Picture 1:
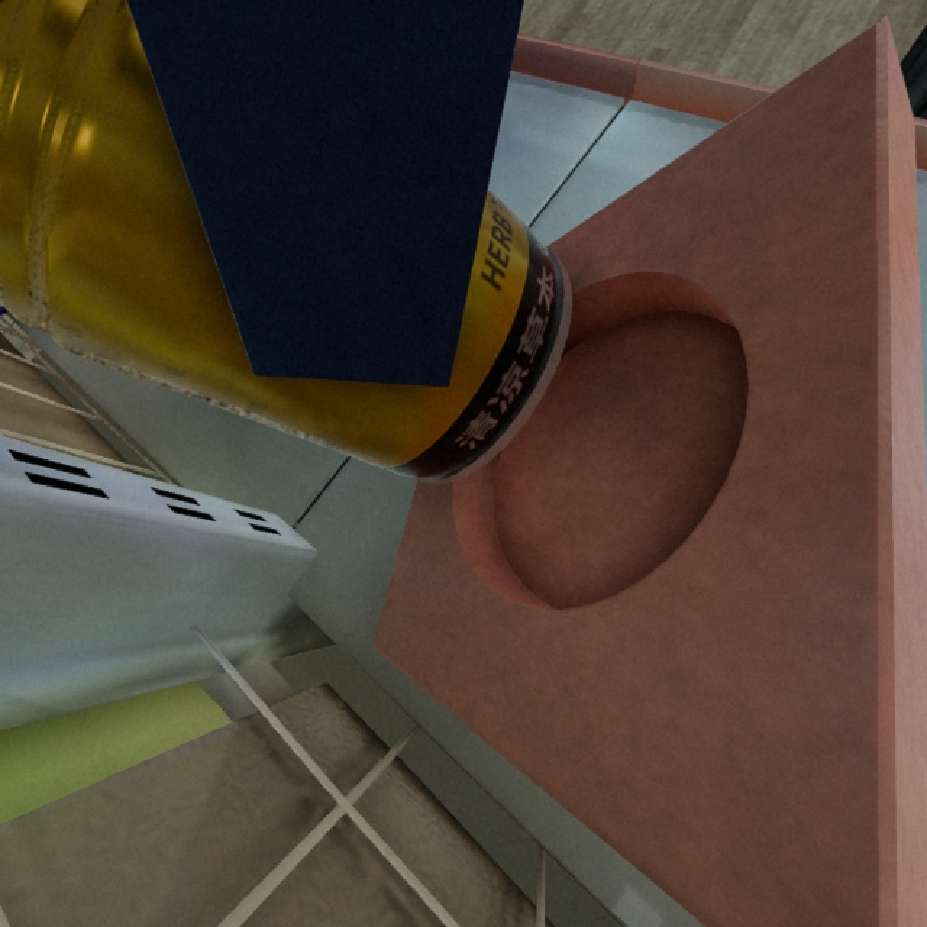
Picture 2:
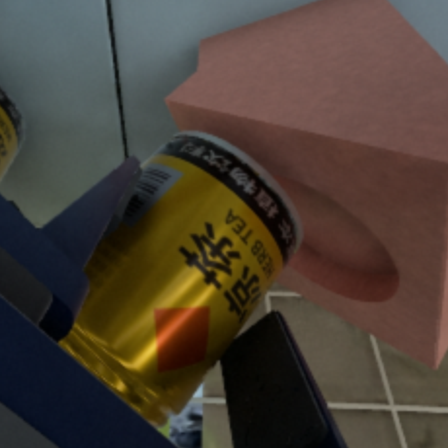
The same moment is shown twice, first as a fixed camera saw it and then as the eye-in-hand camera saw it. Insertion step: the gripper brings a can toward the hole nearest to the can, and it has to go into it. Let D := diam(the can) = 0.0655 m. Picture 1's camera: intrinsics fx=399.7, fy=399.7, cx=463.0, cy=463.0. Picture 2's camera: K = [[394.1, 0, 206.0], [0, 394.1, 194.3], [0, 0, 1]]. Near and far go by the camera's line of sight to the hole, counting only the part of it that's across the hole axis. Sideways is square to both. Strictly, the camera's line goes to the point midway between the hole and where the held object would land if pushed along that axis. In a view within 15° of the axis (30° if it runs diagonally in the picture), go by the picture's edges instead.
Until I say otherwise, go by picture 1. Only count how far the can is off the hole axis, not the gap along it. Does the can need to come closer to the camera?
Yes.
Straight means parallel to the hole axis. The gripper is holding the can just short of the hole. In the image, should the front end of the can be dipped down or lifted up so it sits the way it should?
up
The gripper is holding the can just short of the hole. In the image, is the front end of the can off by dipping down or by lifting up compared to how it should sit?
down
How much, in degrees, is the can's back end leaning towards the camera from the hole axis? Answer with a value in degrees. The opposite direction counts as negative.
2
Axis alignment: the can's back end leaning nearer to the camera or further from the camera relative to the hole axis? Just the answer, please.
Nearer
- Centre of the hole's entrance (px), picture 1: (553, 431)
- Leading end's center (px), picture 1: (469, 367)
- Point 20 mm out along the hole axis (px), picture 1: (477, 390)
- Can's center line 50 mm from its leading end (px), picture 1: (274, 247)
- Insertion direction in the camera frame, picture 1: [0.79, 0.32, 0.52]
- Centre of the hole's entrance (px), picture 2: (309, 241)
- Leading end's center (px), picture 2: (230, 196)
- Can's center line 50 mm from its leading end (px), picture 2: (144, 295)
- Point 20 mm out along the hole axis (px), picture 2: (279, 280)
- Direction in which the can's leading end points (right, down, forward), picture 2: [0.62, -0.68, 0.39]
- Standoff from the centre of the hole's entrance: 6.5 mm
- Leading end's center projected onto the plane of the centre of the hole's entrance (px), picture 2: (240, 185)
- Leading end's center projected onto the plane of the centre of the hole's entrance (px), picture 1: (487, 378)
